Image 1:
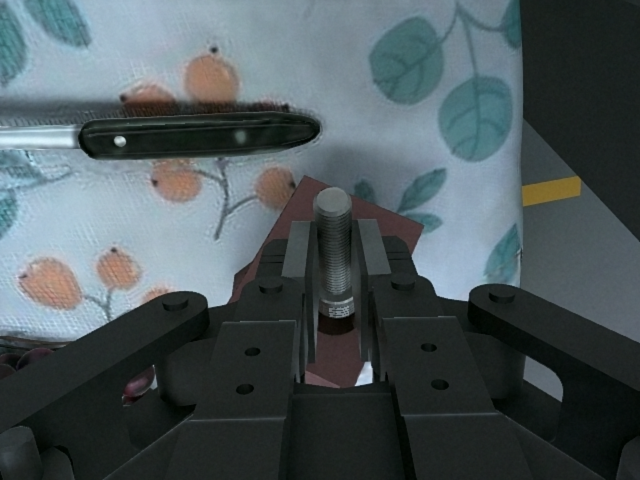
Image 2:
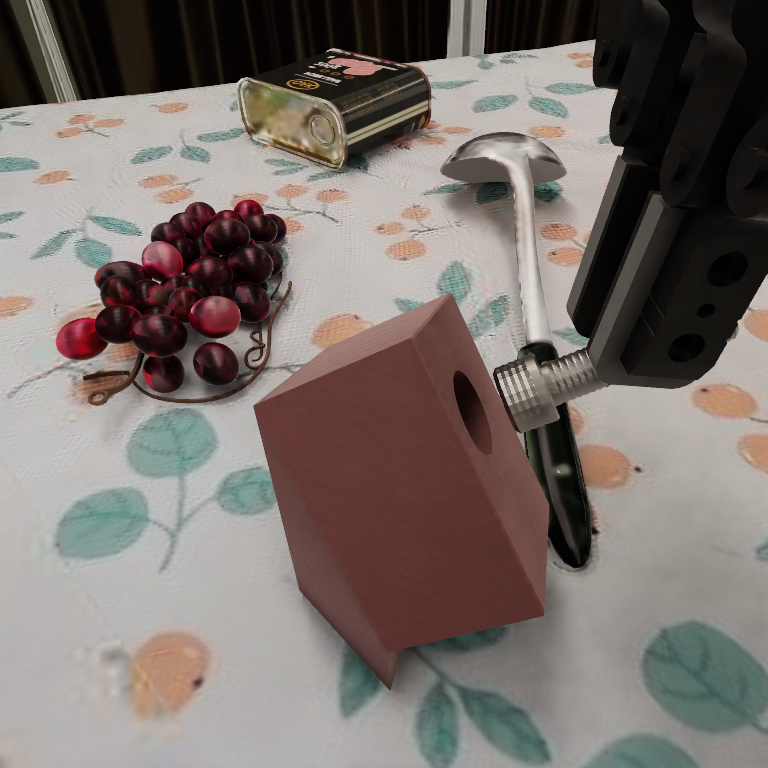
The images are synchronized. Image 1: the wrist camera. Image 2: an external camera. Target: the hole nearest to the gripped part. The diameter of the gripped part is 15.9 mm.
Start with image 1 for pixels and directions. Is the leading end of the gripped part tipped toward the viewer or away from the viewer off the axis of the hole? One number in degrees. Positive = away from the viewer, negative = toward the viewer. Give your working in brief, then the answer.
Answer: Leading end at [337, 296]
30 mm back along its center line: [334, 243]
If it were straight, that would be at [347, 251]
The difference has a component of 5.6 px away from the viewer
At about 3.15 px/mm, that's 5.6 / 3.15 = 1.8 mm
Its back end leans asin(1.8 / 30) = 3° that way, so its leading end points toward the viewer
=> -3

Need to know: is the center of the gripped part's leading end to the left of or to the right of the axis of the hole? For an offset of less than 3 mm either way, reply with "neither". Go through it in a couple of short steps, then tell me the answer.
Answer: Leading end at [337, 296], hole at [333, 305]
Gap along the axis ≈ 7.8 mm
Pushed straight in, it lands at [335, 306]
Its miss has a component of 1.7 px to the right
Scale that way ≈ 3.03 px/mm
Offset = 1.7 / 3.03 = 0.6 mm
=> neither

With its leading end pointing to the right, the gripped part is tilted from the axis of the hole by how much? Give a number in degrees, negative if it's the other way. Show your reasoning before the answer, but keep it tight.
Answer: Leading end at [337, 296]
30 mm back along its center line: [334, 243]
If it were straight, that would be at [347, 251]
The difference has a component of 14.3 px to the left
At about 3.63 px/mm, that's 14.3 / 3.63 = 3.9 mm
Its back end leans asin(3.9 / 30) = 7° that way, so its leading end points to the right
=> 7
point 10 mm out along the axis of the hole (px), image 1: [336, 293]
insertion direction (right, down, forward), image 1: [-0.07, 0.50, 0.86]
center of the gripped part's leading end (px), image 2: [504, 401]
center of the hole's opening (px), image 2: [473, 412]
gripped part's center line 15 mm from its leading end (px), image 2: [568, 377]
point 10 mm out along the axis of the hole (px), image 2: [514, 397]
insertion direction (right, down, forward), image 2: [-0.86, 0.35, 0.36]
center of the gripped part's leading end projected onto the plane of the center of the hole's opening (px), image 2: [473, 413]
